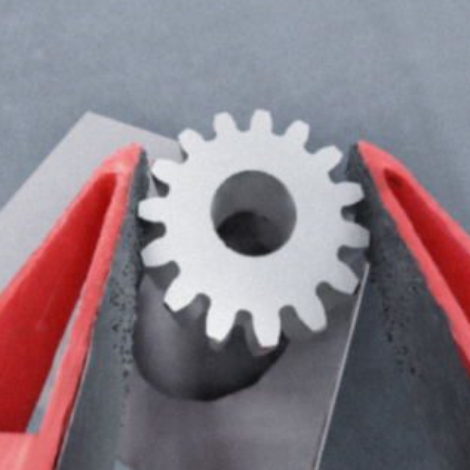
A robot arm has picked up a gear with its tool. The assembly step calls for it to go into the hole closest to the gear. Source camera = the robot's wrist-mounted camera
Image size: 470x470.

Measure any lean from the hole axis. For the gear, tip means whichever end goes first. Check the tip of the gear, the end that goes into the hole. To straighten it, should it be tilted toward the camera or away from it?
Toward the camera
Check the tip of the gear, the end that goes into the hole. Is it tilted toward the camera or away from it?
Away from it
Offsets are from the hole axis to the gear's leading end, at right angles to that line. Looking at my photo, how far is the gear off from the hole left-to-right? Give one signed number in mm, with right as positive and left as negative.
+11.3 mm
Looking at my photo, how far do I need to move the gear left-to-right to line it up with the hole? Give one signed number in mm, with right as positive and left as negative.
-11.3 mm
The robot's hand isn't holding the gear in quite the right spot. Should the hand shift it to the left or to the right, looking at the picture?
It should shift it to the left.
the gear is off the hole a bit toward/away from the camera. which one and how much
away, 3.0 mm
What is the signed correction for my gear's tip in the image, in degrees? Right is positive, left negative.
4°
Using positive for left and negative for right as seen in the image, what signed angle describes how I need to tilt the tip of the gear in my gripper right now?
-4°
